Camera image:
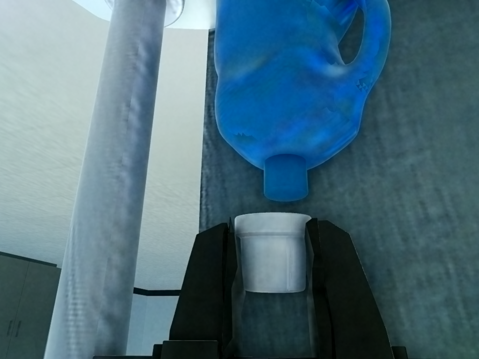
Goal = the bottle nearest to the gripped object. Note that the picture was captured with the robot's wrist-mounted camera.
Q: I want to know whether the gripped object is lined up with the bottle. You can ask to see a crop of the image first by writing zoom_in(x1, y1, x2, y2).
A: zoom_in(180, 150, 370, 340)
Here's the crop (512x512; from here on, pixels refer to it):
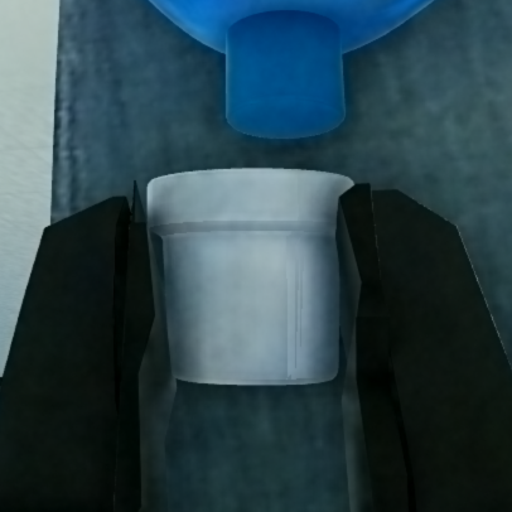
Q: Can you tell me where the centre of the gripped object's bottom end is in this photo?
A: (249, 181)
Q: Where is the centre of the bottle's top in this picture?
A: (285, 120)
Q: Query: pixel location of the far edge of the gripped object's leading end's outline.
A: (251, 193)
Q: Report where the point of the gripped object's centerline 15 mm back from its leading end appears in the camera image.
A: (252, 305)
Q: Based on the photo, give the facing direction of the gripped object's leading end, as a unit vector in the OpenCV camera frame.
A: [0.00, -0.97, 0.23]
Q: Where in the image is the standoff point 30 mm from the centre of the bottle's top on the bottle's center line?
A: (292, 356)
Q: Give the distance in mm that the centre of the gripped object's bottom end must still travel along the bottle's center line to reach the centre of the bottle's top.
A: 9 mm
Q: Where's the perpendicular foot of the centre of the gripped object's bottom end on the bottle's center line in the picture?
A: (287, 189)
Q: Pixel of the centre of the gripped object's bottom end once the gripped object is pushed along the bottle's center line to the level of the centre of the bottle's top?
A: (248, 111)
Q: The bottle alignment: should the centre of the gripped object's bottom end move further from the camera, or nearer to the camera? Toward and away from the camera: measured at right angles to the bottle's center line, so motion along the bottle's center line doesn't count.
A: further
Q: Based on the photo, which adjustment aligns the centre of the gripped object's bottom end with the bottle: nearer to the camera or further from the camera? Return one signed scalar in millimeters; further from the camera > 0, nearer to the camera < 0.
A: 4
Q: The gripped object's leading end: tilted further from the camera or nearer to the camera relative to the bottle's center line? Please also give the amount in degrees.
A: 10° nearer
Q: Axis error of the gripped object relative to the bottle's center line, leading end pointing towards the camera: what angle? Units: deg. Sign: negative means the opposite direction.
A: 10
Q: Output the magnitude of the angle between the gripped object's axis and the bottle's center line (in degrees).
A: 10
